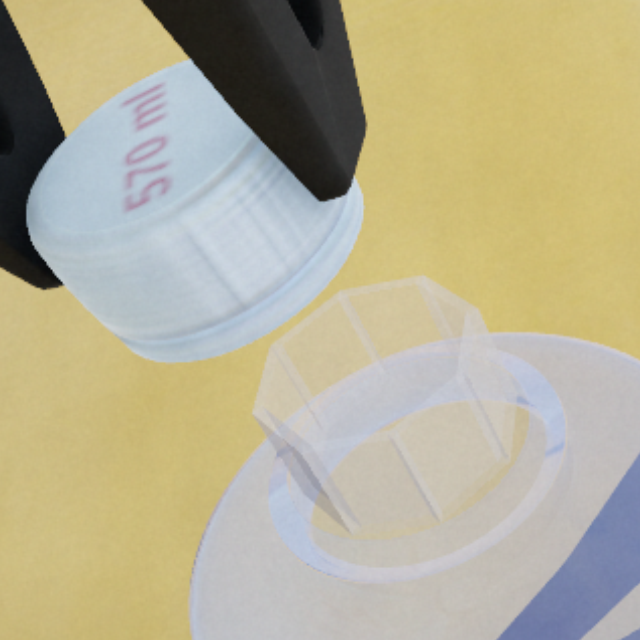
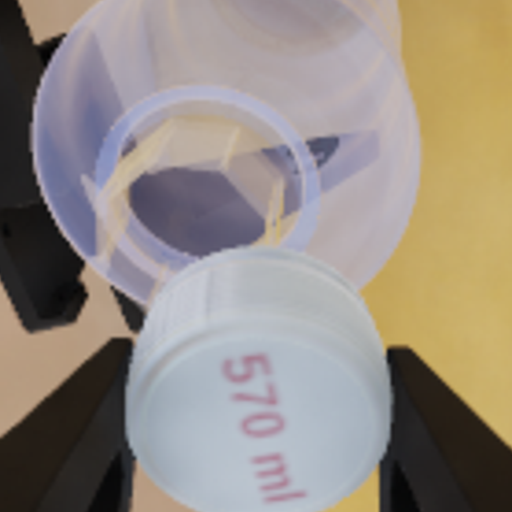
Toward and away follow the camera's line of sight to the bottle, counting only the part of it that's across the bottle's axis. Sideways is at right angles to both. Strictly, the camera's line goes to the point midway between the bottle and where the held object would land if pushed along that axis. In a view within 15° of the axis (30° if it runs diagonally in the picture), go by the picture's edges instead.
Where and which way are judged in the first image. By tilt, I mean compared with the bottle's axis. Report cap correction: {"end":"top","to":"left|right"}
{"end":"top","to":"right"}

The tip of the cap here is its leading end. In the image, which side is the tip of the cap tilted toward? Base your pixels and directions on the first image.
Right

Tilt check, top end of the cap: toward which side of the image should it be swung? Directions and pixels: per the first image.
Right

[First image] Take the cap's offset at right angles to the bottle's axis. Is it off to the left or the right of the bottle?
left

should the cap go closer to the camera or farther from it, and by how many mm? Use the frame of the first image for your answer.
closer to the camera, 14.3 mm
